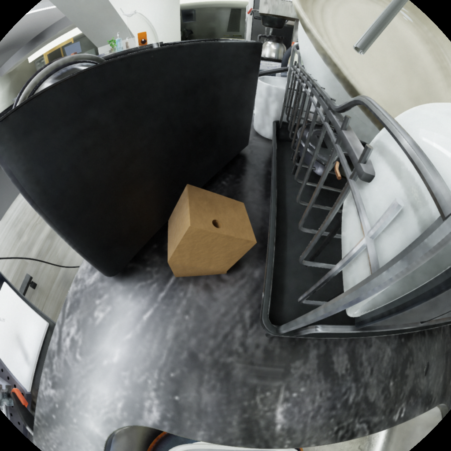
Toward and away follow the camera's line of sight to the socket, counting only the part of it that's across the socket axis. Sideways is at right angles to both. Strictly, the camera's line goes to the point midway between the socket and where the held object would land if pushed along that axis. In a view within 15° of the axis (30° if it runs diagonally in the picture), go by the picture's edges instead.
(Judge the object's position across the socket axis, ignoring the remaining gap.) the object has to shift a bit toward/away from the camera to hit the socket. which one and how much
toward, 1.8 mm

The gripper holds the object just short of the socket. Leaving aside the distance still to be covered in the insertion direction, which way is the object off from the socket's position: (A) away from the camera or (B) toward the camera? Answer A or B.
A

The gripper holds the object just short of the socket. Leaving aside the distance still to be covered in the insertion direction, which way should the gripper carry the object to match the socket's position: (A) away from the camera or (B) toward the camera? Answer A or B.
B

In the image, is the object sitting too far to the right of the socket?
Yes
